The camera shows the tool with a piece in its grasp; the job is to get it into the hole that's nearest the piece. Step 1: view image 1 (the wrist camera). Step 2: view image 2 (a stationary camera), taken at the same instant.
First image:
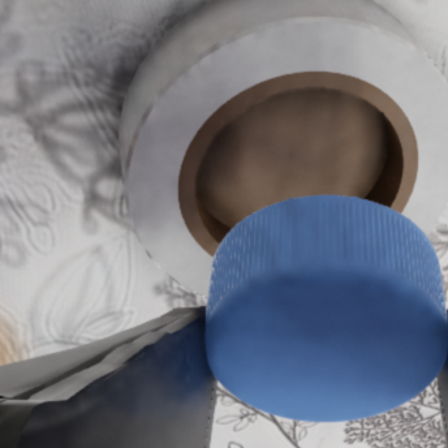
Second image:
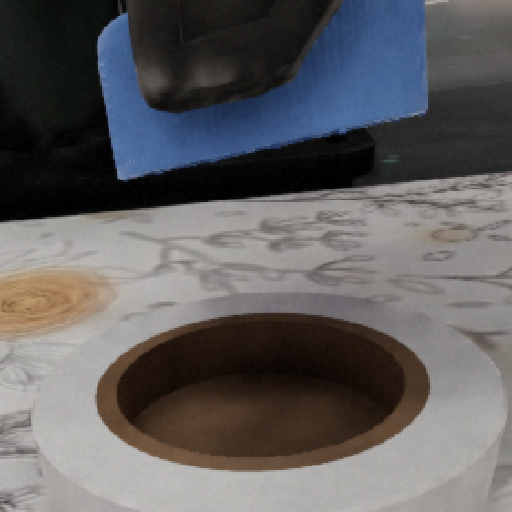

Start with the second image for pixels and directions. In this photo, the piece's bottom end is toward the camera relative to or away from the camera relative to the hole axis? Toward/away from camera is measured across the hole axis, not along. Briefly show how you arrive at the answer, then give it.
The second image: leading end at [265, 150], hole at [255, 379]
The first image: leading end at [325, 279], hole at [301, 183]
Let g be the gap along the axis, d the offset away from the second image's camera, and s the offset to the right in the second image
s ≈ 1.2 mm
In the second image it looks 24.3 mm out along the axis: 0.89 g + 0.47 d = 24.3
In the first image it looks -2.0 mm across the axis (right is positive): -0.91 d + 0.42 s = -2.0
Solving: g = 25.9 mm, d = 2.8 mm
Answer: away
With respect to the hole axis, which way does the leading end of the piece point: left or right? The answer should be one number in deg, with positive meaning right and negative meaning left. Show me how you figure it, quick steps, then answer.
Leading end at [265, 150]
10 mm back along its center line: [254, 43]
If it were straight, that would be at [266, 41]
The difference has a component of 11.6 px left
At about 10.1 px/mm, that's 11.6 / 10.1 = 1.1 mm
Its back end leans asin(1.1 / 10) = 6° that way, so its leading end points right
Answer: 6
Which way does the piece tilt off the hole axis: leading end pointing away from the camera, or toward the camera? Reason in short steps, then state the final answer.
If it were straight, the piece would be seen about 78° from end-on
It's seen about 90° from end-on
Its back end leans 90 - 78 = 12° away from the camera, so its leading end points toward the camera
Answer: toward
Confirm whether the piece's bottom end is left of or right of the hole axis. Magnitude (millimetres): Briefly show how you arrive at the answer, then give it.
Leading end at [265, 150], hole at [255, 379]
Gap along the axis ≈ 26.0 mm
Pushed straight in, it lands at [265, 368]
Its miss has a component of 9.8 px right
Scale that way ≈ 7.93 px/mm
Offset = 9.8 / 7.93 = 1.2 mm
Answer: right, 1.2 mm
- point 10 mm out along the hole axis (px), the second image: [255, 303]
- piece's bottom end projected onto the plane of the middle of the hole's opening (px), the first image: [286, 177]
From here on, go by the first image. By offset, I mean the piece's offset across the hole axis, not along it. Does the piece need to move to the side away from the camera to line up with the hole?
Yes
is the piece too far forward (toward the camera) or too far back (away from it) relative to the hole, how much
too far forward, 2.3 mm
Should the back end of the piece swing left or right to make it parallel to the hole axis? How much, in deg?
right, 14 degrees
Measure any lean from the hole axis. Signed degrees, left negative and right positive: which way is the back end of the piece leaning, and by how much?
-14°
